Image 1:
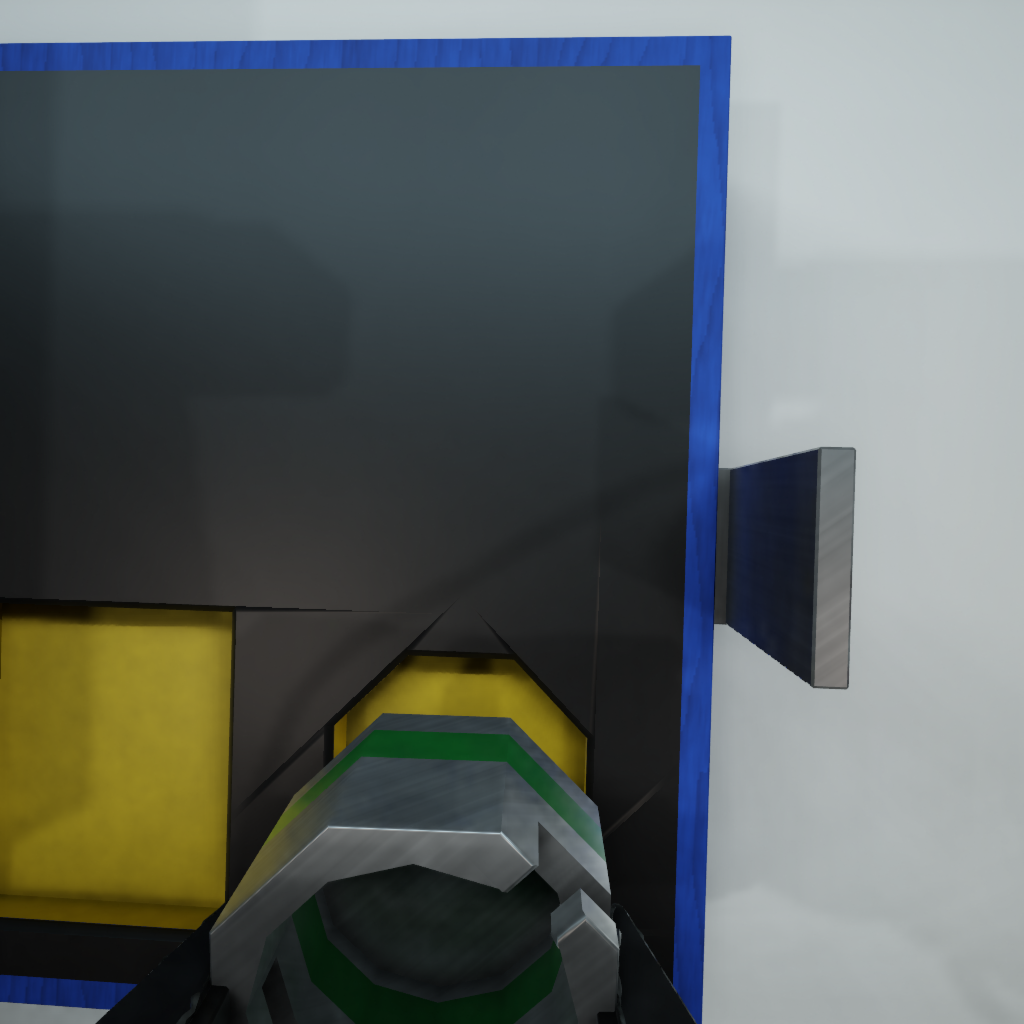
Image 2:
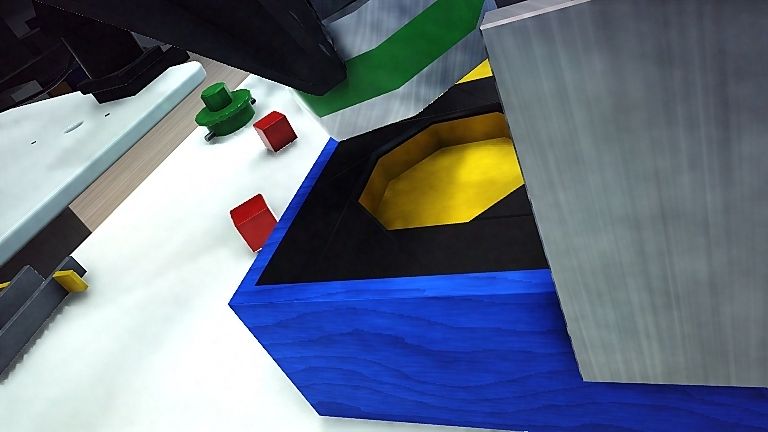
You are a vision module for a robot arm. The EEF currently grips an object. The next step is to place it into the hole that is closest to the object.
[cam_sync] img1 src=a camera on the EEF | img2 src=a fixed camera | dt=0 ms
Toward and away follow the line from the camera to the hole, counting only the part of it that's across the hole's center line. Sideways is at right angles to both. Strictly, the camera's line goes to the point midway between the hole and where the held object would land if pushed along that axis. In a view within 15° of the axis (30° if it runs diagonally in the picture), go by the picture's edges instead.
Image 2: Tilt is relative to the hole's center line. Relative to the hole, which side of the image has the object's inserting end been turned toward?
Right
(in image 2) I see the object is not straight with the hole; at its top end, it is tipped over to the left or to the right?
It is tipped to the left.
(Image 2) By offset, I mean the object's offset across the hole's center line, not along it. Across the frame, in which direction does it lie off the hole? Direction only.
left
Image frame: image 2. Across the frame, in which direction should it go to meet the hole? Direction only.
right
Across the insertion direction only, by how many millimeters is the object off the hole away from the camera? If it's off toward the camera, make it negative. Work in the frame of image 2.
-1.4 mm
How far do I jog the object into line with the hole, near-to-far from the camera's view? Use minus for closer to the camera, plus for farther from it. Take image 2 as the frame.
+1.4 mm
